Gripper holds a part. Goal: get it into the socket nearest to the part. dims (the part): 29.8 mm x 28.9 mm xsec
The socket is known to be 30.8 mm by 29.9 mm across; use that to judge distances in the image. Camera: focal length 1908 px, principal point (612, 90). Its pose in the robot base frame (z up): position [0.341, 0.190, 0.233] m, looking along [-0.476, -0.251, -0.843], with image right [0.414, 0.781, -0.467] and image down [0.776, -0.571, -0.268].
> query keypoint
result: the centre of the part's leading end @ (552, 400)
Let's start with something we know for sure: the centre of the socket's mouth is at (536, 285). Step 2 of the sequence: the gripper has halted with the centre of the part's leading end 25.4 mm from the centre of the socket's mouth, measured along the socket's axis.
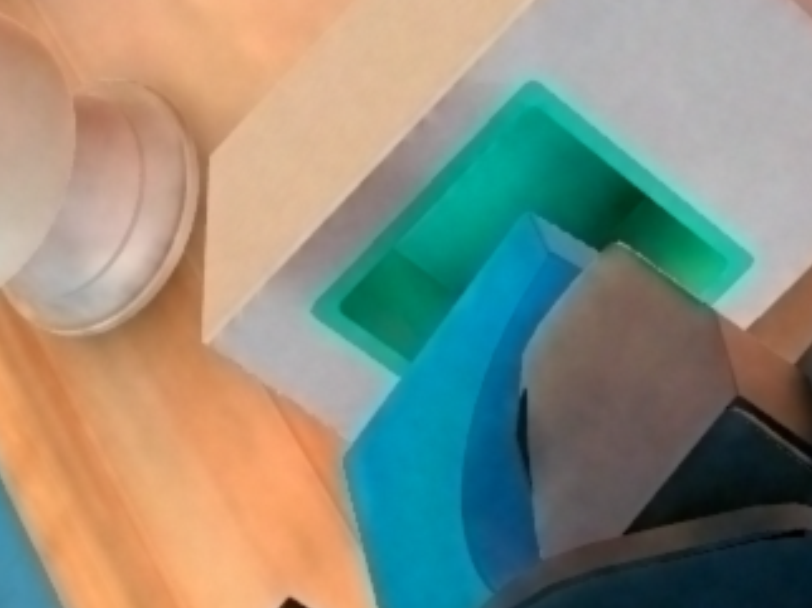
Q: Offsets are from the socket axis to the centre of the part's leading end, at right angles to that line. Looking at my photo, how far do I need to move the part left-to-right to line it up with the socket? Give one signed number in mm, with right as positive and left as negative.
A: +1.4 mm
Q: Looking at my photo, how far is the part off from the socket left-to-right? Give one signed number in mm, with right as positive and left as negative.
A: -1.4 mm
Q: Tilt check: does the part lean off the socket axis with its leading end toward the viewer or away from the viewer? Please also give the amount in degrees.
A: 1.3° away
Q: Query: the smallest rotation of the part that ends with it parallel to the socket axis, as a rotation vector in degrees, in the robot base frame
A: [3, -1, -4]
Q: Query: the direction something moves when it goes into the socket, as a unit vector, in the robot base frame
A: [-0.81, -0.13, -0.57]
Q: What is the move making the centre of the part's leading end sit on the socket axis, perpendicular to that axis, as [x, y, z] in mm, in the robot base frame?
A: [1.6, 0.2, -2.2]
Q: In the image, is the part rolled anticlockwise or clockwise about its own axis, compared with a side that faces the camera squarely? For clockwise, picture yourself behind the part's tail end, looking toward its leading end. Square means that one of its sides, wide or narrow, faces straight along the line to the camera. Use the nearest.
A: Anticlockwise
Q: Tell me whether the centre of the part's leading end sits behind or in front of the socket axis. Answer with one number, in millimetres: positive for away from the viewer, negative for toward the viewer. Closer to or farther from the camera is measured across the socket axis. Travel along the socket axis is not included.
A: -2.4
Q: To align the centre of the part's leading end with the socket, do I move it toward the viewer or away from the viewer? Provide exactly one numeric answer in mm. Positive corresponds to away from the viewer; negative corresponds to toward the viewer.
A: 2.4
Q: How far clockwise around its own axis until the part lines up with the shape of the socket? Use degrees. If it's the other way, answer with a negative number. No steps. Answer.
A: 6.0
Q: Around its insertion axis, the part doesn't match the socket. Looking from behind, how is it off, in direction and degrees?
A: Counter-clockwise by 6.0°
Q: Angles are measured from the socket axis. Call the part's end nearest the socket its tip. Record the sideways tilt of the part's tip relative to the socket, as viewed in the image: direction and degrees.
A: Left, 5.2°
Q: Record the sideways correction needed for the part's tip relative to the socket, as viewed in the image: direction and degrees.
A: Right, 5.2°
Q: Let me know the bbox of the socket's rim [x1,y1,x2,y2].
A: [334, 102, 731, 453]
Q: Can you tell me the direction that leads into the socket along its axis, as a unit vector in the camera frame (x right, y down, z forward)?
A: [-0.17, -0.40, 0.90]
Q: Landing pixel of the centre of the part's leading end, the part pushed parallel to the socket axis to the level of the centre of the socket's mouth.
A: (518, 270)
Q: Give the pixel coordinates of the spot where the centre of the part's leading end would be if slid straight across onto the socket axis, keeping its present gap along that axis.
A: (572, 416)
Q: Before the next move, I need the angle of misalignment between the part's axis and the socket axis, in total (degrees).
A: 5.4
